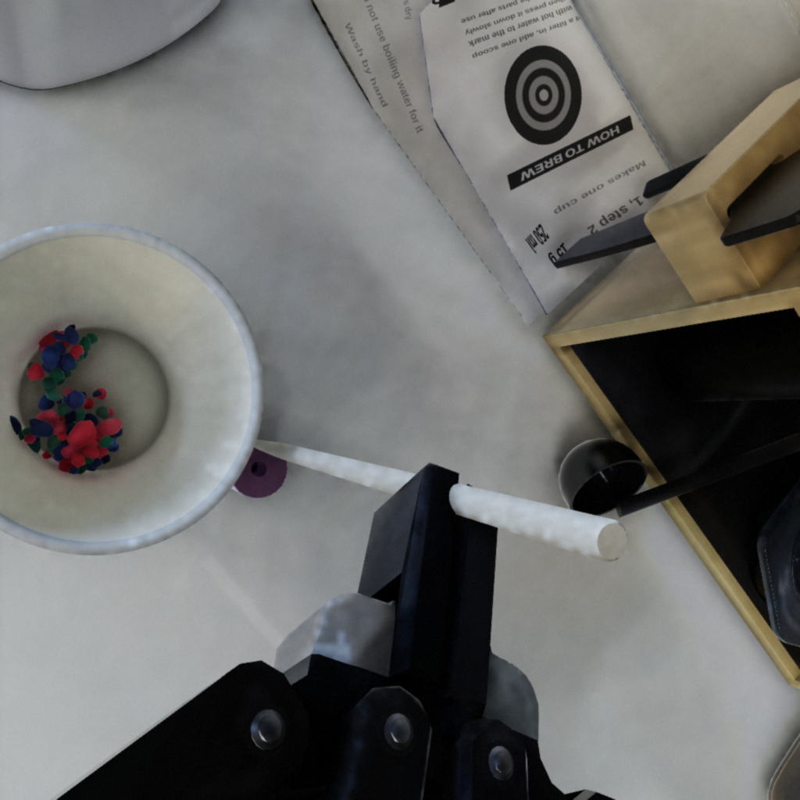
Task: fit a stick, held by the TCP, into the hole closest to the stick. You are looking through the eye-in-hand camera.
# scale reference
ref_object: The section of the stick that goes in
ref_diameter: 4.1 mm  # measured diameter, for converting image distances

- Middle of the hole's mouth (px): [259, 469]
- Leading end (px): [257, 444]
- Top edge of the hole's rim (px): [259, 461]
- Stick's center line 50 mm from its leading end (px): [287, 452]
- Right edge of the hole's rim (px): [266, 468]
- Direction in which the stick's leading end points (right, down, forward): [-0.37, 0.00, 0.93]
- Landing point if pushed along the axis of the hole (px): [253, 443]
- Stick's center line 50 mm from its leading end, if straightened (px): [289, 448]
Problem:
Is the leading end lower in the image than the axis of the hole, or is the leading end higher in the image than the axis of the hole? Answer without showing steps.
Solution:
Higher
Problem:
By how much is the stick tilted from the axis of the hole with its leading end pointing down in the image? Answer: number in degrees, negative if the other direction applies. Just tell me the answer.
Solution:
-1.3
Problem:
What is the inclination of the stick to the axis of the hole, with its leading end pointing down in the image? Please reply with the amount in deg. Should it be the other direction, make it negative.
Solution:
-1.3
